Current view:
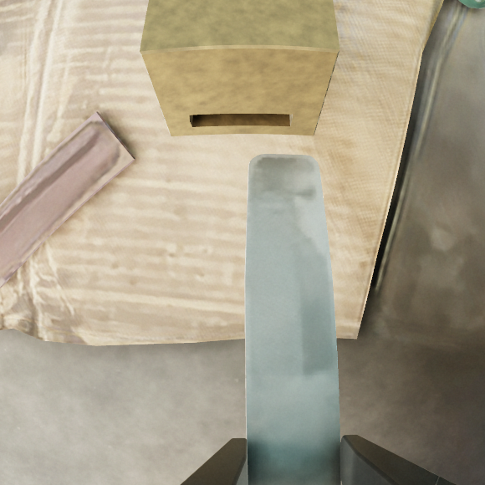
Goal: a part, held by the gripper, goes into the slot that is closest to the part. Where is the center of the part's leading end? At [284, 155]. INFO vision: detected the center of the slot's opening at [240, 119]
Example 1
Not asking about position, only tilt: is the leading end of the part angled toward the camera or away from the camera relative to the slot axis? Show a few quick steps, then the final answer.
If it were straight, the part would be seen about 62° from end-on
It's seen about 51° from end-on
Its back end leans 62 - 51 = 11° toward the camera, so its leading end points away from the camera
So: Away
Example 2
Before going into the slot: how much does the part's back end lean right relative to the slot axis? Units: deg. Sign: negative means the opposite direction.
1
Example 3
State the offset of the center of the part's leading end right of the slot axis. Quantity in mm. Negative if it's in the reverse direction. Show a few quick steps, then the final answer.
Leading end at [284, 155], slot at [240, 119]
Gap along the axis ≈ 2.8 mm
Pushed straight in, it lands at [284, 147]
Its miss has a component of 42.9 px right
Scale that way ≈ 3.23 px/mm
Offset = 42.9 / 3.23 = 13.3 mm
So: 13.3
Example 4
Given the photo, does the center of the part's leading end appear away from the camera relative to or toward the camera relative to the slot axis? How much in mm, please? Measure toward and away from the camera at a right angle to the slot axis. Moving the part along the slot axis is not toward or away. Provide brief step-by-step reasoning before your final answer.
Leading end at [284, 155], slot at [240, 119]
Gap along the axis ≈ 2.8 mm
Pushed straight in, it lands at [284, 147]
Its miss has a component of 28.2 px away from the camera
Scale that way ≈ 1.54 px/mm
Offset = 28.2 / 1.54 = 18.3 mm
So: Away, 18.3 mm
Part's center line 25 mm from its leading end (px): [287, 218]
